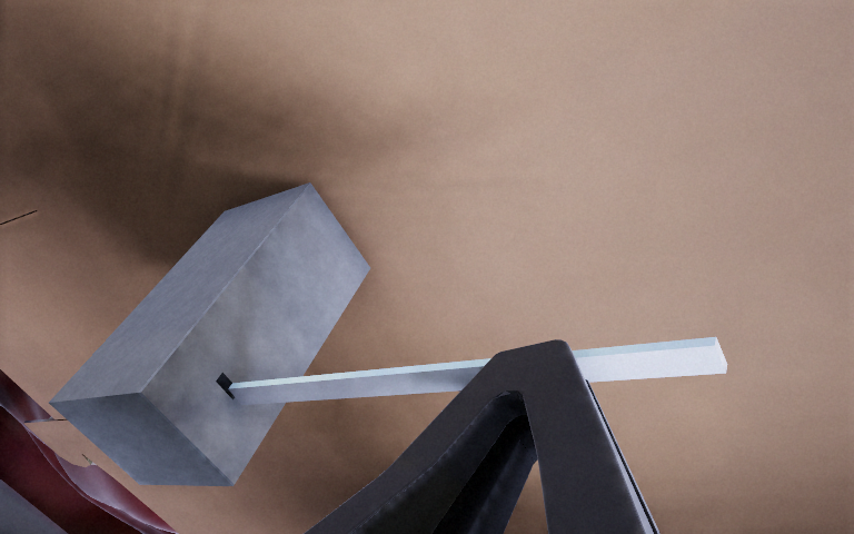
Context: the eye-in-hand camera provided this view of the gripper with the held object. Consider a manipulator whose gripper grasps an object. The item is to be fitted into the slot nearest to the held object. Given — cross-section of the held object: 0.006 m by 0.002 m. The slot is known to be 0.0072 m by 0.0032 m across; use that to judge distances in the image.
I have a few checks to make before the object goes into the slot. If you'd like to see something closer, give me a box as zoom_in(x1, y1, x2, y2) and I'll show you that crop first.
zoom_in(180, 340, 300, 460)
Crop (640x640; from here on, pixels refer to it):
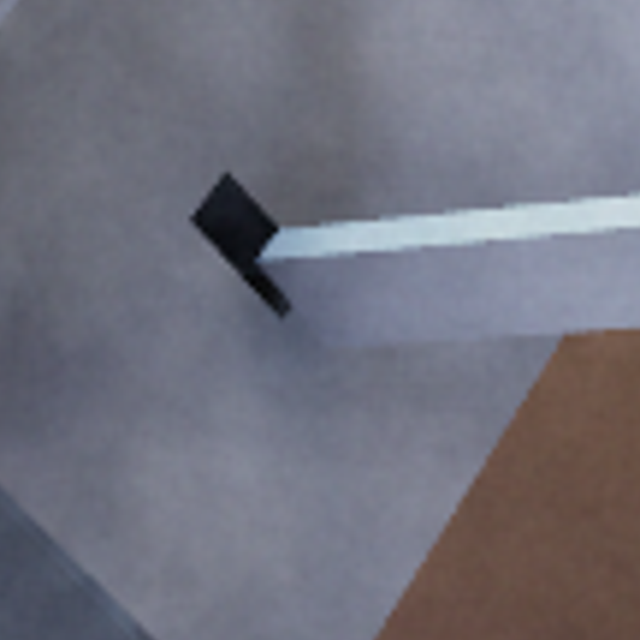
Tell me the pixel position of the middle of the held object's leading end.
(304,289)
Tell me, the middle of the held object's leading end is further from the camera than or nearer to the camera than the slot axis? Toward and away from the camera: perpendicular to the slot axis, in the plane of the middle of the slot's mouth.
Further
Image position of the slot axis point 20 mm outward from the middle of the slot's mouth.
(536,214)
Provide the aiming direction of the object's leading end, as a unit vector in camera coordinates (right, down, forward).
[-0.79, 0.16, 0.59]
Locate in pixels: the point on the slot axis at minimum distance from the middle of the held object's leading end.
(256,245)
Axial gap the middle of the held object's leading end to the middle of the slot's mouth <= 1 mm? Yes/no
Yes
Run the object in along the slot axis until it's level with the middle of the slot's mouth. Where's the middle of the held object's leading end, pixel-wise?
(301,289)
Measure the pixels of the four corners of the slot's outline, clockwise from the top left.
(226,169), (317,270), (282,321), (189,220)
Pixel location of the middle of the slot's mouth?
(254,245)
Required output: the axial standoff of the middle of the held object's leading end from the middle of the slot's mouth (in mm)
0
